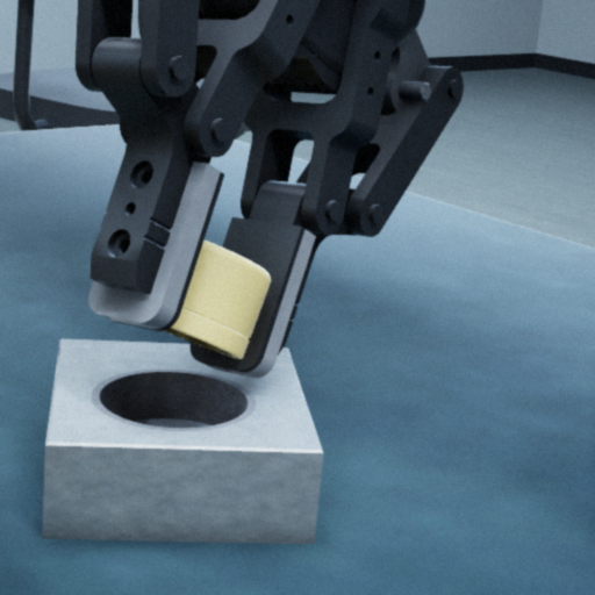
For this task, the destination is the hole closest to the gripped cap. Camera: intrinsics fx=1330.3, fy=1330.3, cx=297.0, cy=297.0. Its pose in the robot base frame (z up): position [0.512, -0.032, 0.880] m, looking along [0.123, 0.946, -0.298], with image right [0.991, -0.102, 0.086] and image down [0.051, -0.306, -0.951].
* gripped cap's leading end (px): [178, 333]
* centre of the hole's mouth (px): [174, 398]
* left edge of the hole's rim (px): [99, 394]
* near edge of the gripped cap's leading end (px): [187, 333]
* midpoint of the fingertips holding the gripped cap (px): [188, 319]
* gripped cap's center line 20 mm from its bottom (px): [210, 254]
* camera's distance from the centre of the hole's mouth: 31.8 cm
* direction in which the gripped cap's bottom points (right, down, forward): [-0.37, 0.92, -0.10]
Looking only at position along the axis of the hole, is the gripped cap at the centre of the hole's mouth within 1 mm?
no
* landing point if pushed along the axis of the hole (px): [174, 399]
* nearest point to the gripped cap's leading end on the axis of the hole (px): [178, 333]
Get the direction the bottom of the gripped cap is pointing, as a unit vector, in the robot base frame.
[-0.33, -0.34, -0.88]
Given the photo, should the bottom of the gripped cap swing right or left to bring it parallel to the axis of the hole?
right
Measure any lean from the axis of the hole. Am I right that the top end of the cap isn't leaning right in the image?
No
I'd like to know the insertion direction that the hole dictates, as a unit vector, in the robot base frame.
[0.00, 0.00, -1.00]
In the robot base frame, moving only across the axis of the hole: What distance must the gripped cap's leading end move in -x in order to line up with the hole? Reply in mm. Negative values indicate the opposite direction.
0
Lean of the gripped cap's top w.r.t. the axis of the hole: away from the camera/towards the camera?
away
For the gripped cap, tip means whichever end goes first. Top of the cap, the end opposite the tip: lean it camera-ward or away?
Camera-ward
